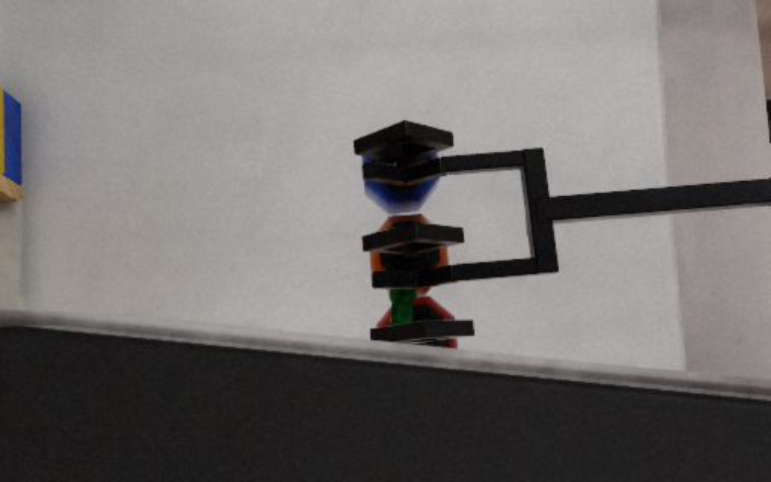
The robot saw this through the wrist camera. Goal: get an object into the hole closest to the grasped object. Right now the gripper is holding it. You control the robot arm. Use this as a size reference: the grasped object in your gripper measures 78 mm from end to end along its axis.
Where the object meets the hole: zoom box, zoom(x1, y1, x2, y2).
zoom(310, 190, 470, 350)
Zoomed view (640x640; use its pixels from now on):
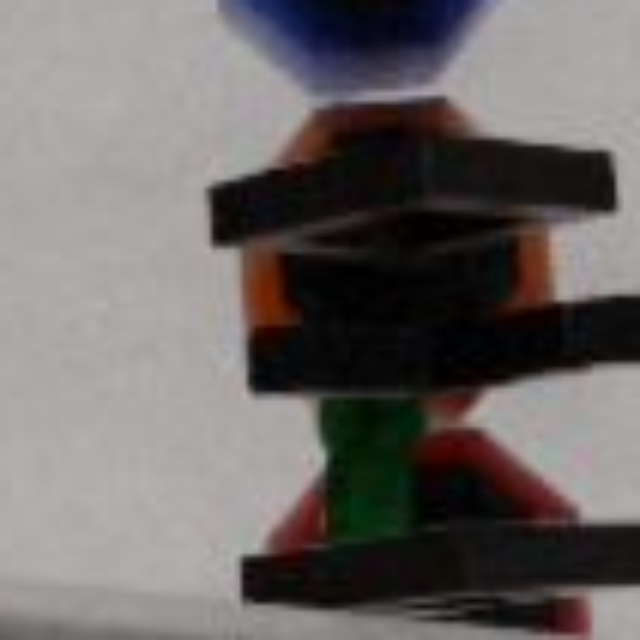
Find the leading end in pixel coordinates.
(375, 362)
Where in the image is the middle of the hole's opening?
(415, 229)
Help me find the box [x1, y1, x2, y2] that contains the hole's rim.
[286, 208, 543, 249]
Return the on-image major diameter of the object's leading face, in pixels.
102 px
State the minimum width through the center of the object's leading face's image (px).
6 px
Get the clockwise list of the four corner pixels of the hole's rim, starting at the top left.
(286, 240), (423, 208), (543, 219), (408, 249)
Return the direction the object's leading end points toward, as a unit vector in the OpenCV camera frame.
[0.07, -1.00, 0.00]
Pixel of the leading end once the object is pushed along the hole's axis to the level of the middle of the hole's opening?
(365, 249)
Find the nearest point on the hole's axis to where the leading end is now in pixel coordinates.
(426, 346)
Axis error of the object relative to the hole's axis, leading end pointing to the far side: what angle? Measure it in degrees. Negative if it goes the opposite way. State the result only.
-10
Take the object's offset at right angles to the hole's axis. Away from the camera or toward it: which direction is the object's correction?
Toward the camera.
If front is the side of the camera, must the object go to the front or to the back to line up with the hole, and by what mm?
To the front, 4.6 mm.
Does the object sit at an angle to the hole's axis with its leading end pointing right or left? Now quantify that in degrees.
Right, 9 deg
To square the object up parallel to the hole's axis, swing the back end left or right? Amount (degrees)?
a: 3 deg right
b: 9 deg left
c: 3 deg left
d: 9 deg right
d
